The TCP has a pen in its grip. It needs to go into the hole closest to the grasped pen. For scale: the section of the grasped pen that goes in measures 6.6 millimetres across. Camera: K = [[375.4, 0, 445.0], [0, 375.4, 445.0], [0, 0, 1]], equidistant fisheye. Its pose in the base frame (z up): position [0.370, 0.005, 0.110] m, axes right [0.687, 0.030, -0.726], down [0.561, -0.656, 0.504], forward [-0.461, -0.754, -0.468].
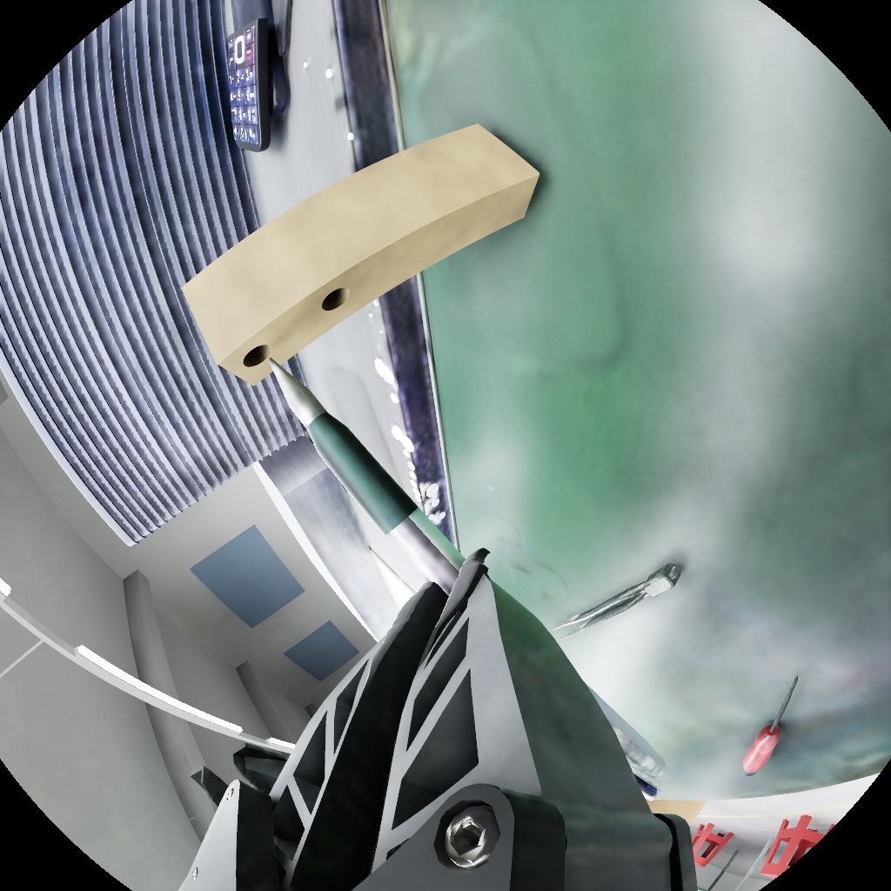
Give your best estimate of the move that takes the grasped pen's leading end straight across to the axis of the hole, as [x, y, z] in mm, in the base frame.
[0.5, 0.9, 2.7]

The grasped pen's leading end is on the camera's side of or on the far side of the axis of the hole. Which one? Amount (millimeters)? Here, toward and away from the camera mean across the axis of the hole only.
Far side, 1.5 mm

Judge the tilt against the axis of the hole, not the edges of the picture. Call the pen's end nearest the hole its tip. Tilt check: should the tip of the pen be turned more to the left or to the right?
right

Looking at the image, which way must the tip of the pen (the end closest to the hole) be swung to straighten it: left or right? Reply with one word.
right

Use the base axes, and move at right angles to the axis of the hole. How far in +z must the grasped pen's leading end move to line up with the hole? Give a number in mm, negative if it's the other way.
2.7

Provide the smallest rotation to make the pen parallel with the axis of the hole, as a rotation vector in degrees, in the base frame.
[-2, -4, -1]

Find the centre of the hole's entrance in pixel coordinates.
(257, 356)

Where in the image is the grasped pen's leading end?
(269, 358)

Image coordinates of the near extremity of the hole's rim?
(252, 348)

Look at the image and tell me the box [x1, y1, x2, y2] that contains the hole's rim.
[243, 344, 271, 367]

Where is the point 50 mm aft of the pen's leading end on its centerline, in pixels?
(389, 507)

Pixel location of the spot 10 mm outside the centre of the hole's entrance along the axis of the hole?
(274, 384)

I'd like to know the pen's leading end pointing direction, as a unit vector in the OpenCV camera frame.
[-0.66, -0.75, 0.04]

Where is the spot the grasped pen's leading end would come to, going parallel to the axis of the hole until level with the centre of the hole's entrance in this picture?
(266, 353)

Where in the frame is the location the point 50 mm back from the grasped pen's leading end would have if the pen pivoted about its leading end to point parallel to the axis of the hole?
(375, 518)

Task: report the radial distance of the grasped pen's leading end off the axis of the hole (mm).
2.9 mm
